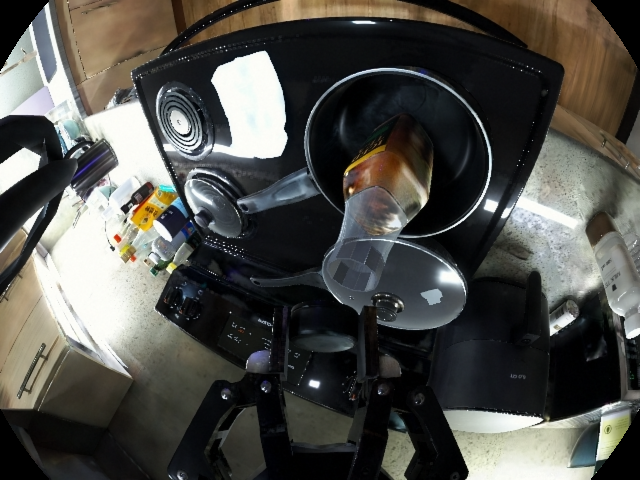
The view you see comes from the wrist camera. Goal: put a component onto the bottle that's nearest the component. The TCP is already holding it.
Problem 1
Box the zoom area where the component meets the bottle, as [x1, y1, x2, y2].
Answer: [280, 210, 450, 380]
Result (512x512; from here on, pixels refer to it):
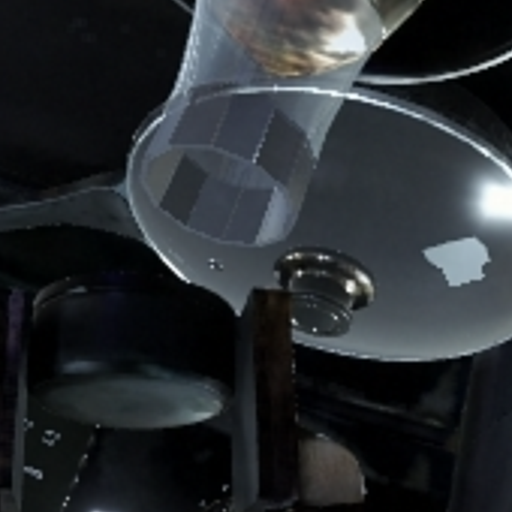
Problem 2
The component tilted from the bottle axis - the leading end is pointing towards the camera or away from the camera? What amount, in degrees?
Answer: 4° away
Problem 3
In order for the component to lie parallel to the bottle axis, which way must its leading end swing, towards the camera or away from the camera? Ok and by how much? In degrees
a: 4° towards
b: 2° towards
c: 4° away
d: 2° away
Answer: a
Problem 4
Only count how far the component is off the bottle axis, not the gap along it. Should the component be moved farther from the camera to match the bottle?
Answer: No
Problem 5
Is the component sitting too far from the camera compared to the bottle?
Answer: Yes
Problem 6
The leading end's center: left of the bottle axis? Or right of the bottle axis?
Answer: left
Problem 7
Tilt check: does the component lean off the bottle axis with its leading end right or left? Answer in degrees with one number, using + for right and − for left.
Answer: -20
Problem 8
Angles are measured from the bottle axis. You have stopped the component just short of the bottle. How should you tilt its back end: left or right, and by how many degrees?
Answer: Left, 20°
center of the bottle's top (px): [216, 198]
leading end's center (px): [135, 311]
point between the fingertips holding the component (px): [135, 308]
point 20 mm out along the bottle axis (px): [182, 279]
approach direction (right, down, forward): [0.40, -0.70, 0.60]
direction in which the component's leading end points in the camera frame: [0.05, -0.75, 0.66]
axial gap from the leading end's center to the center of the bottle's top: 27 mm
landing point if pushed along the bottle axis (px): [184, 203]
